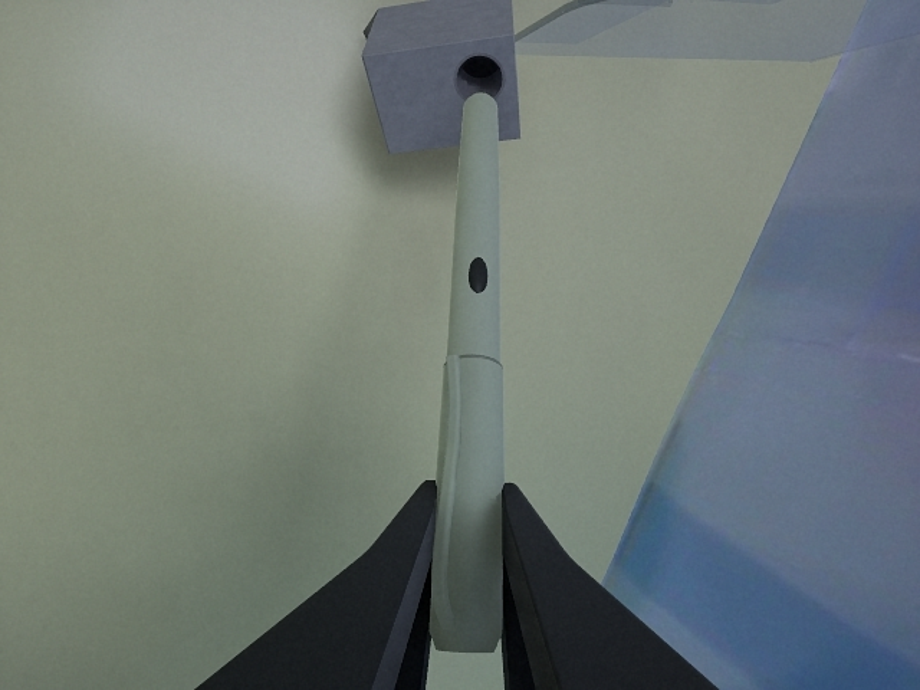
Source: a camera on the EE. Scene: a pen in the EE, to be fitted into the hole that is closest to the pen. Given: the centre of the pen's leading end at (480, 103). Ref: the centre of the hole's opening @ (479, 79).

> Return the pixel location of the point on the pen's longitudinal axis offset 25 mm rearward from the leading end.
(478, 167)
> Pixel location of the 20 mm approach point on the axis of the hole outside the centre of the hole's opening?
(478, 109)
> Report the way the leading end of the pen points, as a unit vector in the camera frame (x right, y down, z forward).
[0.04, -0.89, 0.45]
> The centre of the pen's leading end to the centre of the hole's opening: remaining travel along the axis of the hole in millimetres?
27.5 mm
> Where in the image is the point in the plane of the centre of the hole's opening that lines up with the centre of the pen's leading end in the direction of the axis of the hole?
(482, 62)
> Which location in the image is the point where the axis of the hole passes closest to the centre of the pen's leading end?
(477, 122)
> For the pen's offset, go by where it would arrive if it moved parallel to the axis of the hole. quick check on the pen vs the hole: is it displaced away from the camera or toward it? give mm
toward the camera, 5.7 mm
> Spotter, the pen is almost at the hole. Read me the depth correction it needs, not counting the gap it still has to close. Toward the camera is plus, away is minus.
-5.7 mm
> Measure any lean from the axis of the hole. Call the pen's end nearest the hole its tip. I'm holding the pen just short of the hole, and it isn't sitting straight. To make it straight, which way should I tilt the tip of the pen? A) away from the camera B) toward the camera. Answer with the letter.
A
